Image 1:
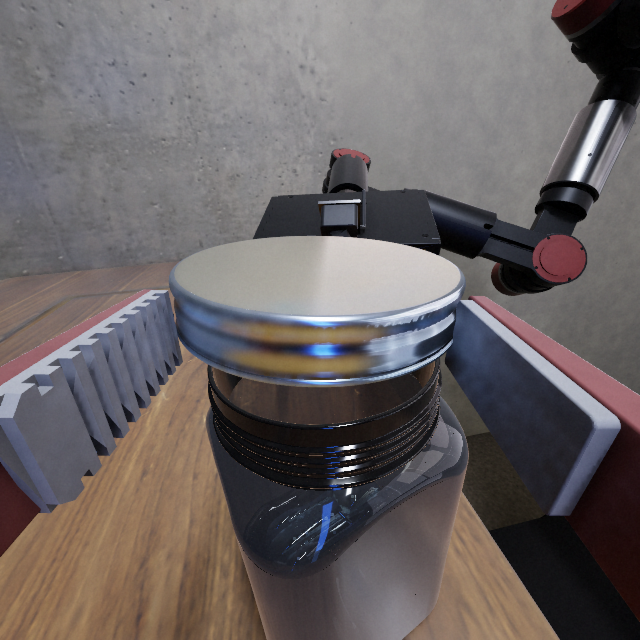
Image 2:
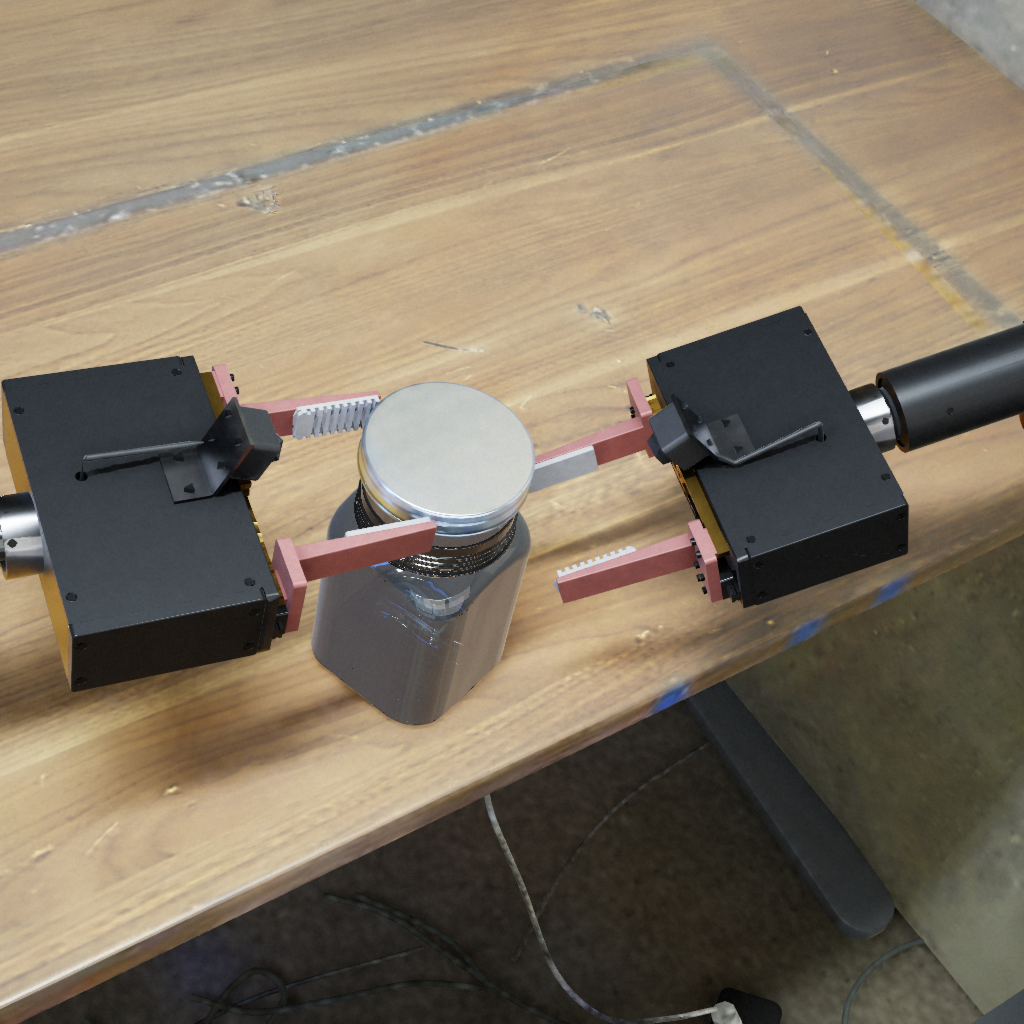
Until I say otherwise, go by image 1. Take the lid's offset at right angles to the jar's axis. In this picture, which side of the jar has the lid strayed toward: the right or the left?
It has strayed toward the left.

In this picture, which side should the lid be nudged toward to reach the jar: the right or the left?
It should be nudged toward the right.

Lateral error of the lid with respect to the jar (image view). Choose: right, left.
Left

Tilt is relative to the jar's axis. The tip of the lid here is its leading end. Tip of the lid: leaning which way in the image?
Left

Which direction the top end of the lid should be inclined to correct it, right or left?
It should be inclined to the left.

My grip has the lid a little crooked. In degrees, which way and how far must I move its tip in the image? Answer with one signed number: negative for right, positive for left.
-4°
